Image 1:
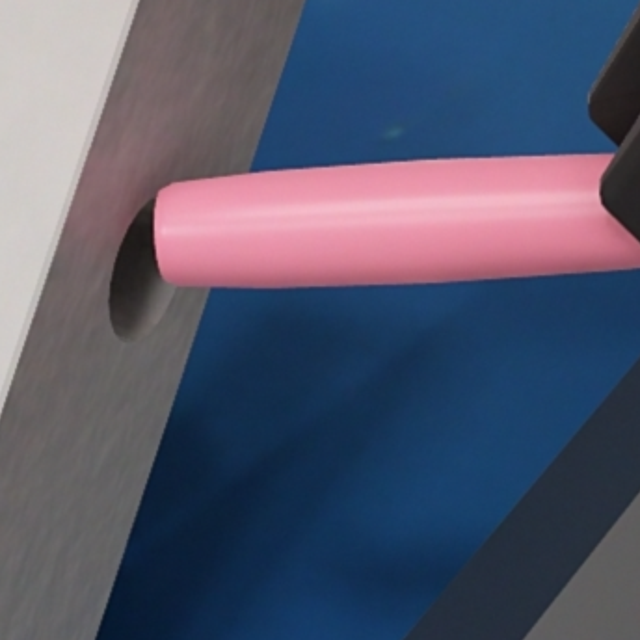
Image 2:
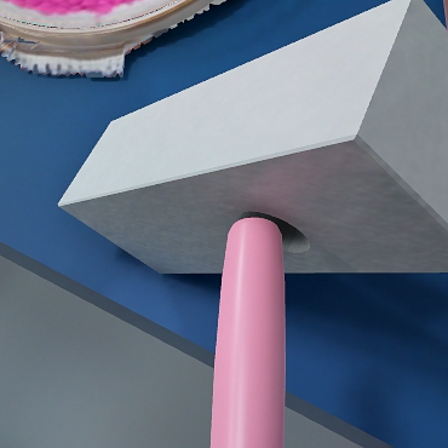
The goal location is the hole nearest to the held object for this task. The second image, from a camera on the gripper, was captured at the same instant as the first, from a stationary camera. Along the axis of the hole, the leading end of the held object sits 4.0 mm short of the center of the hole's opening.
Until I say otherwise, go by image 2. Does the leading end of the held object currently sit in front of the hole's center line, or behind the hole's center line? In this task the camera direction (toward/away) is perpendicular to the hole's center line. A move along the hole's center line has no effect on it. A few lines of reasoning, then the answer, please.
Image 2: leading end at (255, 230), hole at (273, 232)
Image 1: leading end at (164, 235), hole at (148, 268)
Let g be the gap along the axis, d the offset away from image 2's camera, and s the offset to the right in image 2
s ≈ -4.0 mm
In image 2 it looks 1.1 mm out along the axis: 0.93 g + 0.37 d + 0.01 s = 1.1
In image 1 it looks -4.2 mm across the axis (down is positive): 0.87 d - 0.49 s = -4.2
Solving: g = 4.0 mm, d = -7.1 mm
So: In front

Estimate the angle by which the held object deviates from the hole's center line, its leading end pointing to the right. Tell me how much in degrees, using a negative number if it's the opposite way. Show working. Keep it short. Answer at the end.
Leading end at (255, 230)
30 mm back along its center line: (250, 366)
If it were straight, that would be at (195, 359)
The difference has a component of 51.7 px to the right
At about 5.16 px/mm, that's 51.7 / 5.16 = 10.0 mm
Its tail end leans asin(10.0 / 30) = 19° that way, so its leading end points to the left
So: -19

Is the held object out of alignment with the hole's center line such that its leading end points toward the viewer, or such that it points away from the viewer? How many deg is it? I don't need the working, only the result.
11° away

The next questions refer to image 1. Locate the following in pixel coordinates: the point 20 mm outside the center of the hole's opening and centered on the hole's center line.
(301, 314)

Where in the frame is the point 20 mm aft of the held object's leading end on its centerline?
(339, 226)

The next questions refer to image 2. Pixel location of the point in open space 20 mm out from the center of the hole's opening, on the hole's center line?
(238, 311)

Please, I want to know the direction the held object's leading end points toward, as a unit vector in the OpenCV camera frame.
[0.02, -0.79, 0.61]

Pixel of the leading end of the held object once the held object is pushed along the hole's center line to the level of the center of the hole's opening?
(262, 214)

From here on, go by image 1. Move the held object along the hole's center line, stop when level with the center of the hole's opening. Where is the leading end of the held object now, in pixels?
(133, 226)
